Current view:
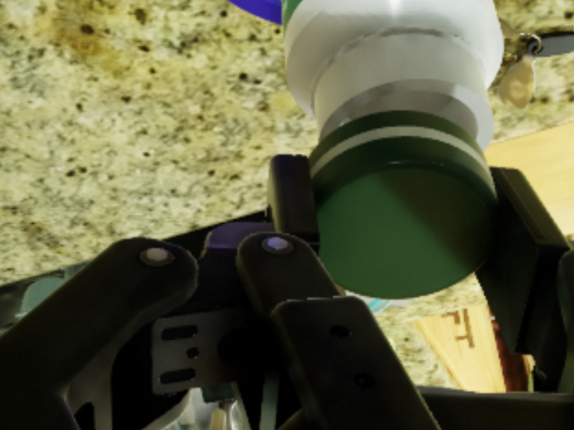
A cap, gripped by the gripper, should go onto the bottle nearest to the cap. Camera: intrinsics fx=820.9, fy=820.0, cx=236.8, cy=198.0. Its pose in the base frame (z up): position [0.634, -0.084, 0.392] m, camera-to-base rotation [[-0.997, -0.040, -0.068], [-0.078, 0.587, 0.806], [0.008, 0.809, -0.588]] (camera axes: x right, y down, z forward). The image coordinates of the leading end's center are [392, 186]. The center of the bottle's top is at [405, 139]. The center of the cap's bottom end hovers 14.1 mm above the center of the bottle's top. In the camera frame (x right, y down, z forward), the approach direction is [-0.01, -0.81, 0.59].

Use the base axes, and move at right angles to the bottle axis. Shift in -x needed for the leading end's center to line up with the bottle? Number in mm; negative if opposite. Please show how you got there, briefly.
Move right ≈ 4.0 mm, along [-0.95, -0.32, 0.00]
Move away from the camera ≈ 3.0 mm, along [-0.32, 0.95, 0.00]
x: 4.0 × -0.95 + 3.0 × -0.32 = -4.8 mm
Answer: +4.8
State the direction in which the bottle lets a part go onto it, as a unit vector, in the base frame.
[0.00, 0.00, -1.00]
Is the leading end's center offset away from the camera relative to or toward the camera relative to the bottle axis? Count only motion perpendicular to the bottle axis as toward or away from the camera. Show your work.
Leading end at [392, 186], bottle at [405, 139]
Gap along the axis ≈ 14.1 mm
Pushed straight on, it lands at [385, 134]
Its miss has a component of 8.8 px toward the camera
Scale that way ≈ 2.92 px/mm
Offset = 8.8 / 2.92 = 3.0 mm
Answer: toward
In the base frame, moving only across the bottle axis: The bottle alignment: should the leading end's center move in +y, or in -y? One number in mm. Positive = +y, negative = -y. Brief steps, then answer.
Move right ≈ 4.0 mm, along [-0.95, -0.32, 0.00]
Move away from the camera ≈ 3.0 mm, along [-0.32, 0.95, 0.00]
y: 4.0 × -0.32 + 3.0 × 0.95 = 1.6 mm
Answer: +1.6
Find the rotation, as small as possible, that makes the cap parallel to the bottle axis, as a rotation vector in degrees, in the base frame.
[-12, -4, 0]
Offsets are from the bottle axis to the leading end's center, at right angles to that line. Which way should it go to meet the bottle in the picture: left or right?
Right
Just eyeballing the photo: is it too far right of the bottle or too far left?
It's too far left.
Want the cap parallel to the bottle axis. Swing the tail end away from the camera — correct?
yes
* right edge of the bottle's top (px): [494, 125]
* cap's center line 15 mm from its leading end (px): [400, 236]
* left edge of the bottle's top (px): [318, 154]
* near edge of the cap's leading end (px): [380, 111]
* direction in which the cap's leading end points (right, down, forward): [0.05, -0.66, 0.75]
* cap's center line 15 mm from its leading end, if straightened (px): [402, 247]
